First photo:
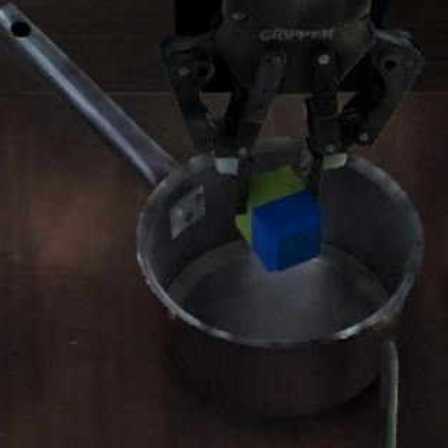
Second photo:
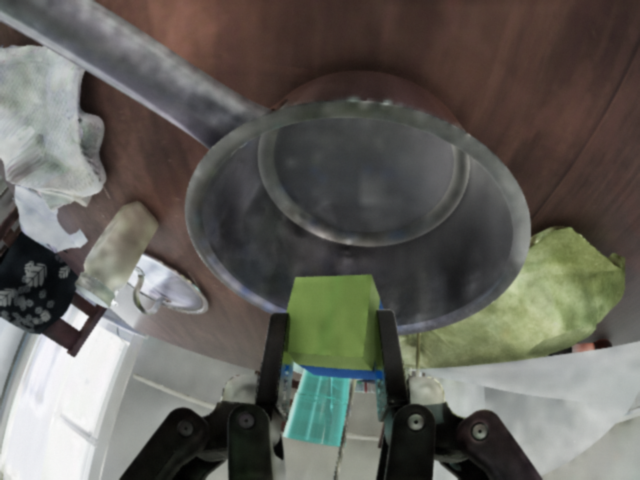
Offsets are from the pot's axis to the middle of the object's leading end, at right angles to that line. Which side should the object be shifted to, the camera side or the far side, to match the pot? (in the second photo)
The camera side, 8 mm.
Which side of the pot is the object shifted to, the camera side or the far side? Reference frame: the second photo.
The far side, 8 mm.
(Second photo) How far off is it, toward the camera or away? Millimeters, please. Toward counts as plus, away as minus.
-8 mm
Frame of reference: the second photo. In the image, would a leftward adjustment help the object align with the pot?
No
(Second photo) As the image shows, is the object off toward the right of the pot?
No
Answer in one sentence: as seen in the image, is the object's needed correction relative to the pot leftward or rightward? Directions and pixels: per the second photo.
Its needed correction is rightward.
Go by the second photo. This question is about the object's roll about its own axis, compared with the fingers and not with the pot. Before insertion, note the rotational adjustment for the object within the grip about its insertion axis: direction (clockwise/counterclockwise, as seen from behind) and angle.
Clockwise, 16.0°
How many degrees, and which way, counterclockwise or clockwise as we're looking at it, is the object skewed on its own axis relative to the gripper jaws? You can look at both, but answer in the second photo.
16.0 degrees counterclockwise
